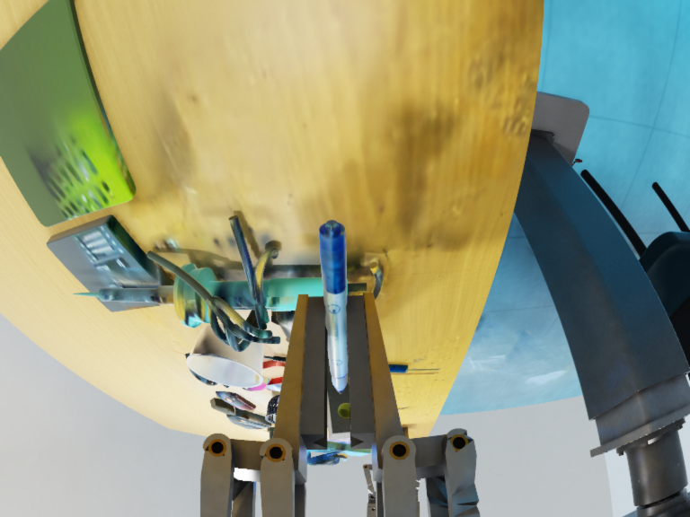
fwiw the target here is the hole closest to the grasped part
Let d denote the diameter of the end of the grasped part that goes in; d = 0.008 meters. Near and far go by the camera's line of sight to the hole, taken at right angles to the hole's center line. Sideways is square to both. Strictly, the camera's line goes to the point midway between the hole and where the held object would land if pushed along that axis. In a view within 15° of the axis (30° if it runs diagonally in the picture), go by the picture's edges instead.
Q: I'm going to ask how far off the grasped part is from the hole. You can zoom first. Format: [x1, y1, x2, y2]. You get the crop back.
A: [290, 330, 390, 430]
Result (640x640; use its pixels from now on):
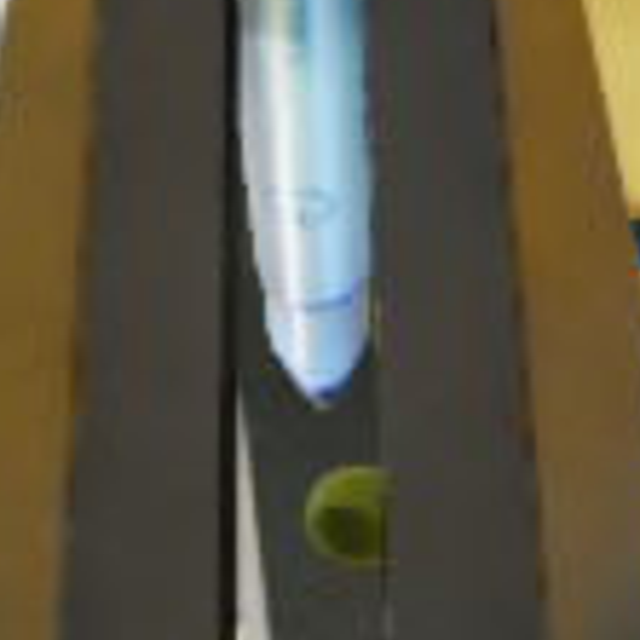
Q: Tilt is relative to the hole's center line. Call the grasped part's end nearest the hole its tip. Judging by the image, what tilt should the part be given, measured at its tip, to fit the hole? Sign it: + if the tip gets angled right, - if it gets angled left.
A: -11°
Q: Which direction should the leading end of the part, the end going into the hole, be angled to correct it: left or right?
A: left
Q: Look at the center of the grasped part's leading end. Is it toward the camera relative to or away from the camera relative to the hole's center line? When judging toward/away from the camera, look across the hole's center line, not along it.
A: Away
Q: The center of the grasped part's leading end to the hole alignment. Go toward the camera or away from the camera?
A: Toward
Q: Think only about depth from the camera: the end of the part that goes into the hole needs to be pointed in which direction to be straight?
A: Away from the camera
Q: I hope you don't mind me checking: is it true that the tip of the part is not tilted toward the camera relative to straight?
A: No
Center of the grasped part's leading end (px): [323, 405]
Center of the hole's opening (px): [358, 516]
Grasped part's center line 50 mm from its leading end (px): [307, 123]
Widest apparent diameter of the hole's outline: 96 px
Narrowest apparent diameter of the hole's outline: 89 px
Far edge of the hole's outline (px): [377, 476]
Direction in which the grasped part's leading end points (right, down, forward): [0.01, 0.77, 0.64]
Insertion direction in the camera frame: [-0.13, 0.67, 0.73]
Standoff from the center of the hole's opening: 20 mm
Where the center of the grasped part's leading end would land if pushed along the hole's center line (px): [300, 461]
